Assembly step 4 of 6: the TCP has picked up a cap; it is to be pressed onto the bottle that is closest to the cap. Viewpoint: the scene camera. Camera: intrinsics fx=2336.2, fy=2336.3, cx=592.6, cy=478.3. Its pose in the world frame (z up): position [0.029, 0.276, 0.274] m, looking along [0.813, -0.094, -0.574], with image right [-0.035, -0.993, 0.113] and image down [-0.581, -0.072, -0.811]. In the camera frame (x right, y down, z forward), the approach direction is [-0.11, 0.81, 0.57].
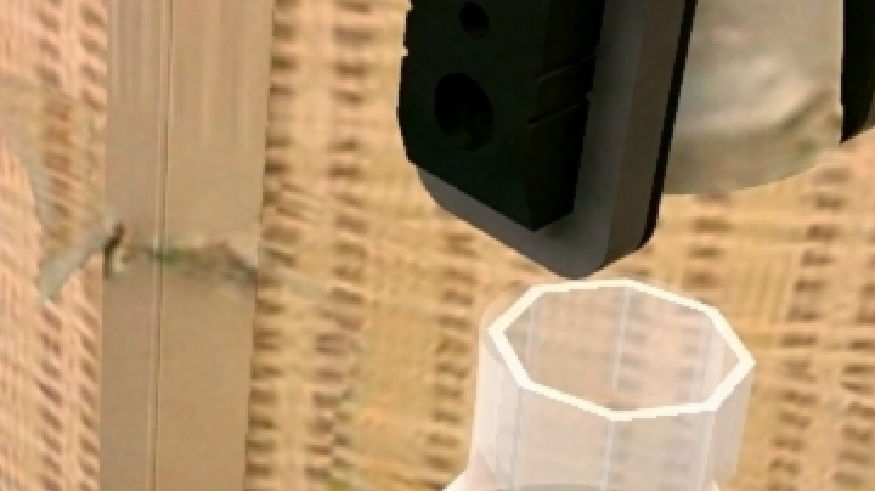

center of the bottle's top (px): (621, 345)
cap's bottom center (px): (666, 127)
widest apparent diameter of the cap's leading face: 349 px
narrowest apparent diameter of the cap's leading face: 126 px
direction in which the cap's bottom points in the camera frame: [0.00, 0.87, 0.49]
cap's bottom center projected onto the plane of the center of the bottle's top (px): (632, 358)

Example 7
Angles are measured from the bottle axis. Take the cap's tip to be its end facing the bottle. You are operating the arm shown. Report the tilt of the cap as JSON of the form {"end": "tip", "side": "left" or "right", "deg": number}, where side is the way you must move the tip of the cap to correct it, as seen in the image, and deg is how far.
{"end": "tip", "side": "left", "deg": 7}

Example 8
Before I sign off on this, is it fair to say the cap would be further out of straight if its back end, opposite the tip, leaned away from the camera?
Yes

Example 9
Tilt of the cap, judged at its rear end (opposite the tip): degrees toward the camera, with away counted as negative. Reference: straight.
-5°

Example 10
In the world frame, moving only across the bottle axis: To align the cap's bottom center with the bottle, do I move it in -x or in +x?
+x

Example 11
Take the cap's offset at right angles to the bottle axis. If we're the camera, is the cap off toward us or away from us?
toward us

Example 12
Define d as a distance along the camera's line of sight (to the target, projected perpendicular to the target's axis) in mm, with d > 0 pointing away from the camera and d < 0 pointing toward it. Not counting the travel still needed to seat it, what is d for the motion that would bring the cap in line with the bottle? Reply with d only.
2.0

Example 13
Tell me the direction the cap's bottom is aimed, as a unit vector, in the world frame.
[-0.11, -0.11, -0.99]

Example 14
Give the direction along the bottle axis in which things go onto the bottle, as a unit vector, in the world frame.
[0.00, 0.00, -1.00]

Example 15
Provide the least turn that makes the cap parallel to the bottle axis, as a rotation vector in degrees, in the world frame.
[7, -6, 0]

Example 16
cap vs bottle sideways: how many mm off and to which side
1.2 mm, right

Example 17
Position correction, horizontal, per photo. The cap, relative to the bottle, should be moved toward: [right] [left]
Left

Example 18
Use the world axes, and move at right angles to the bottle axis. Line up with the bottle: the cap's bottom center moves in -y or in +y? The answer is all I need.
+y
